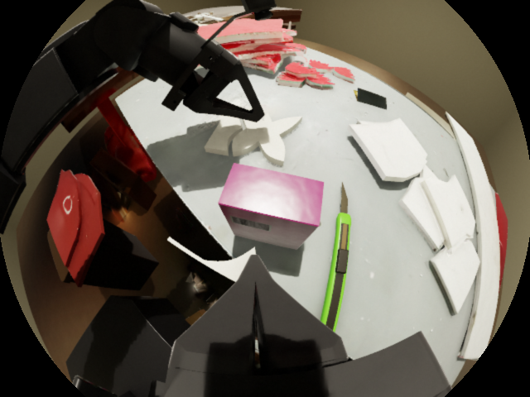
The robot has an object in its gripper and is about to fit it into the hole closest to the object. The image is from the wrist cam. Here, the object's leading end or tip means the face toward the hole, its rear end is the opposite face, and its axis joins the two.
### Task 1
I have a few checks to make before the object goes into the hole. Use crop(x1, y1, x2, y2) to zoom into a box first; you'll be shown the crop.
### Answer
crop(200, 170, 300, 270)
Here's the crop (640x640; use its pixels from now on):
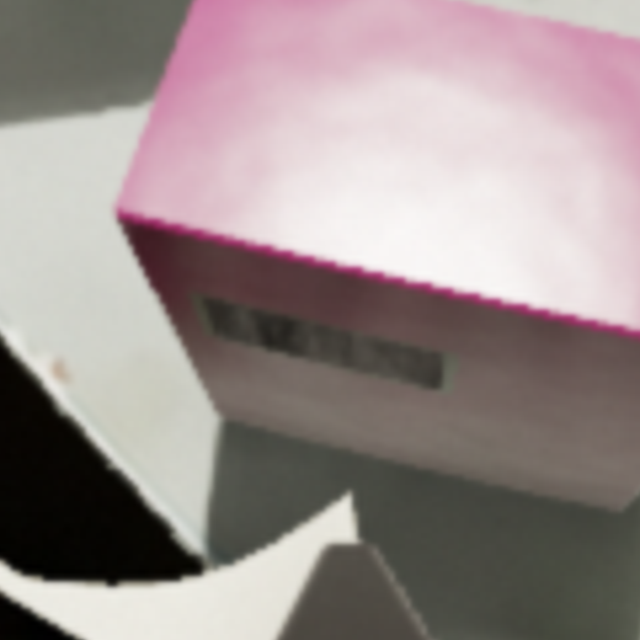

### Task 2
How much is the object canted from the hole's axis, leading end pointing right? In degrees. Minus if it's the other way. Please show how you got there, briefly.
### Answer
Leading end at (351, 503)
10 mm back along its center line: (307, 586)
If it were straight, that would be at (327, 595)
The difference has a component of 21.4 px left
At about 9.8 px/mm, that's 21.4 / 9.8 = 2.2 mm
Its rear end leans asin(2.2 / 10) = 13° that way, so its leading end points right
Answer: 13

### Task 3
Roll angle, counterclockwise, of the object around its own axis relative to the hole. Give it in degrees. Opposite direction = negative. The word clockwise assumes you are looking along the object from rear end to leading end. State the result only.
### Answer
-2

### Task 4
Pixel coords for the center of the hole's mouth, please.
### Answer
(324, 345)

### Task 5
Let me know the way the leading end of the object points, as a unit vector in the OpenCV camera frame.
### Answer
[0.43, -0.77, 0.46]

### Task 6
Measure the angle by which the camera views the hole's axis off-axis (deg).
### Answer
73

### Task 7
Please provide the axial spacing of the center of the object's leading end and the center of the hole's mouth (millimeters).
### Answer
15.4

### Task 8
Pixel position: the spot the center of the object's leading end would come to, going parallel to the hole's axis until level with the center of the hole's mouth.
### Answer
(386, 368)

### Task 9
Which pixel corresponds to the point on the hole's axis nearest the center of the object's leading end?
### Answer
(285, 482)
